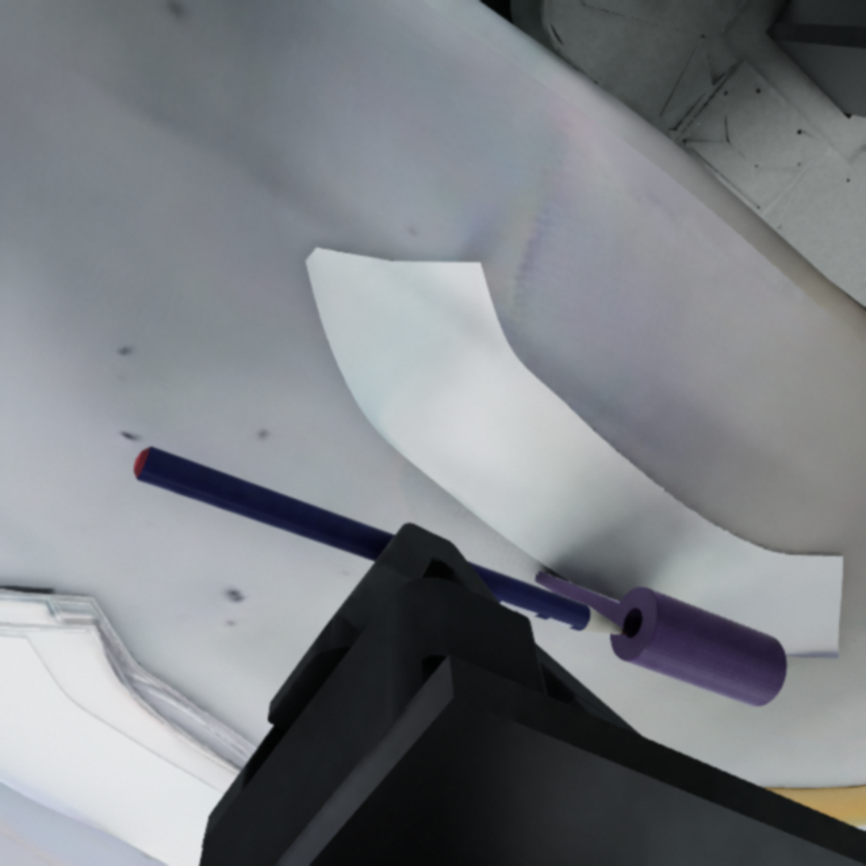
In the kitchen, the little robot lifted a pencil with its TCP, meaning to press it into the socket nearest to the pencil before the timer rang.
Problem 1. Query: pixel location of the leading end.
x=627, y=633
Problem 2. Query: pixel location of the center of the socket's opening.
x=632, y=622
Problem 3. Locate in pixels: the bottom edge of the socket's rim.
x=627, y=637
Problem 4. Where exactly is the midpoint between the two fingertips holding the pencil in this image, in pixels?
x=422, y=552
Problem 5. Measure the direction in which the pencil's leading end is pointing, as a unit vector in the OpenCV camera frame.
[0.83, 0.36, 0.42]
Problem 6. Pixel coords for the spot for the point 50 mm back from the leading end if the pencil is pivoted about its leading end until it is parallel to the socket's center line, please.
x=473, y=577
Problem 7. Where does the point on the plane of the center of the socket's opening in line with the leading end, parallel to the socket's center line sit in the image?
x=628, y=634
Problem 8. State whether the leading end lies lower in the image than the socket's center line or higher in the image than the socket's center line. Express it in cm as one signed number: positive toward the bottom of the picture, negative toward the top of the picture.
0.33
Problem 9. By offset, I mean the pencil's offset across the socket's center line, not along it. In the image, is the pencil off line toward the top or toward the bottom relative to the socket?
Toward the bottom
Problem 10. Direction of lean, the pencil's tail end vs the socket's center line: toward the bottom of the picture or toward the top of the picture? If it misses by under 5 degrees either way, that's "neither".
neither
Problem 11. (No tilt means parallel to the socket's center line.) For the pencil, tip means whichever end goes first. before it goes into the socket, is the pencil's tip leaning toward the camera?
no
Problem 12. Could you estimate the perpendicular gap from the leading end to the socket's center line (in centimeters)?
0.33 cm
